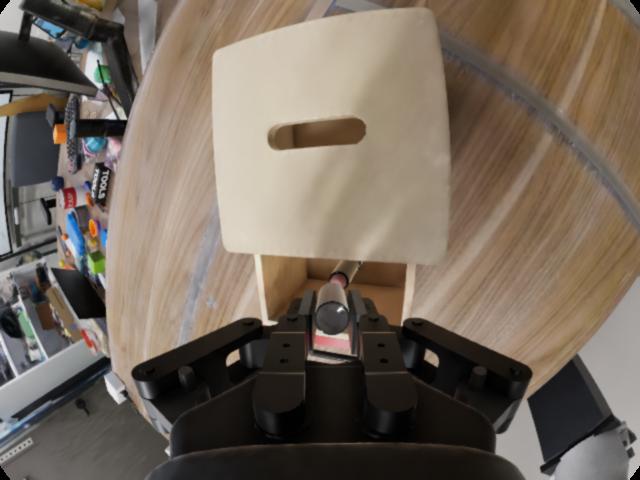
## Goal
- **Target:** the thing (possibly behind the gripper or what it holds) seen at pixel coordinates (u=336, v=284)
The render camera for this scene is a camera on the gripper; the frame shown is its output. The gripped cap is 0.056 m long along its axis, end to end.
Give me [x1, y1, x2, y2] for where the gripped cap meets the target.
[290, 250, 390, 350]
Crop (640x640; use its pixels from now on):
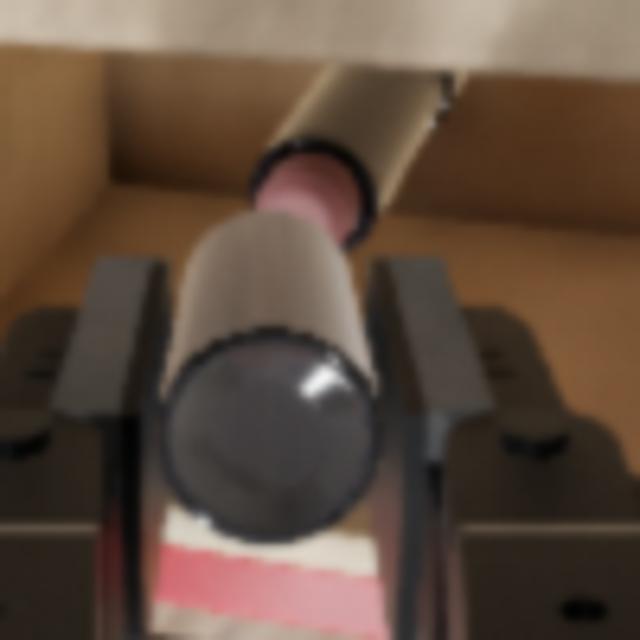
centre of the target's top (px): (296, 223)
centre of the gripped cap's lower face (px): (267, 292)
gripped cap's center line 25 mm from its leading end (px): (268, 346)
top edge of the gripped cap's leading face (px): (268, 209)
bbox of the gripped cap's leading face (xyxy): [182, 209, 351, 373]
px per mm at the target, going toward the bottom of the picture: 7.8
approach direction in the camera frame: [0.33, -0.25, 0.91]
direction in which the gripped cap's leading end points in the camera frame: [0.04, 0.00, 1.00]
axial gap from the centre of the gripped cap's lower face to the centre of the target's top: 12.5 mm
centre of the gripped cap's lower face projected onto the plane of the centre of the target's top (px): (298, 245)
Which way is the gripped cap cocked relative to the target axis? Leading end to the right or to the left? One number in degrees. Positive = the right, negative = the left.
-16
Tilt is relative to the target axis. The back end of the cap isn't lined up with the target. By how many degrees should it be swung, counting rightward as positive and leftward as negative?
-16°
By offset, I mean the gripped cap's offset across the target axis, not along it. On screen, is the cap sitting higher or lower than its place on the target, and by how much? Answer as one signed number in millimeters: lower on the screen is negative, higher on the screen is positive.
-2.9 mm
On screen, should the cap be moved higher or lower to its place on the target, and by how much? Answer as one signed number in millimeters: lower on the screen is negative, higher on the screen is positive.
+2.9 mm
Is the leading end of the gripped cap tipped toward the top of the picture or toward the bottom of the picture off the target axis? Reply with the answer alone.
down
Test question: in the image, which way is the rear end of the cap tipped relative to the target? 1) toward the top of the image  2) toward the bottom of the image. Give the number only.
1
